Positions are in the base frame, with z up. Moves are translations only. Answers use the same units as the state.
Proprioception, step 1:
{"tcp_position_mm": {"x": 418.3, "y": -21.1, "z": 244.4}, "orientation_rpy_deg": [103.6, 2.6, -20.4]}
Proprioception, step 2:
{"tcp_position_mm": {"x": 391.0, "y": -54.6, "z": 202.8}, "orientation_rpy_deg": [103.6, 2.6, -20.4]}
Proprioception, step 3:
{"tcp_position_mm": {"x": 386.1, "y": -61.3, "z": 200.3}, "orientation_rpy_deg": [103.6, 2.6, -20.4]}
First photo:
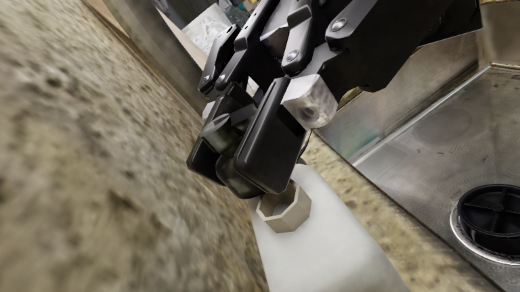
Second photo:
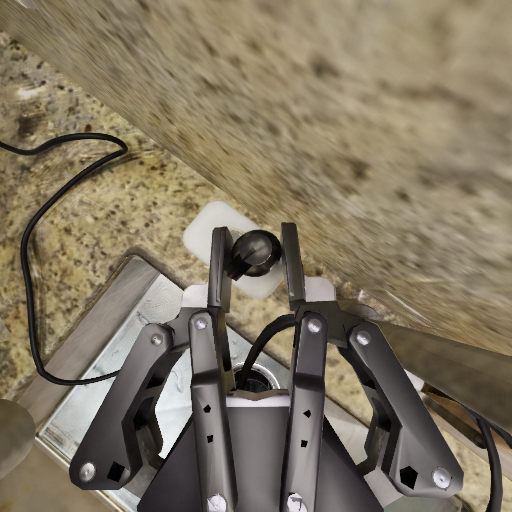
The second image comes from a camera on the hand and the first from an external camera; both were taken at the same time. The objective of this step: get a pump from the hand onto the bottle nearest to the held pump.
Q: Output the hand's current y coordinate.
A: -61.3
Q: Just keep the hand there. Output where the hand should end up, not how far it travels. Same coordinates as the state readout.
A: {"x": 386.1, "y": -61.3, "z": 200.3}
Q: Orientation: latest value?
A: [103.6, 2.6, -20.4]
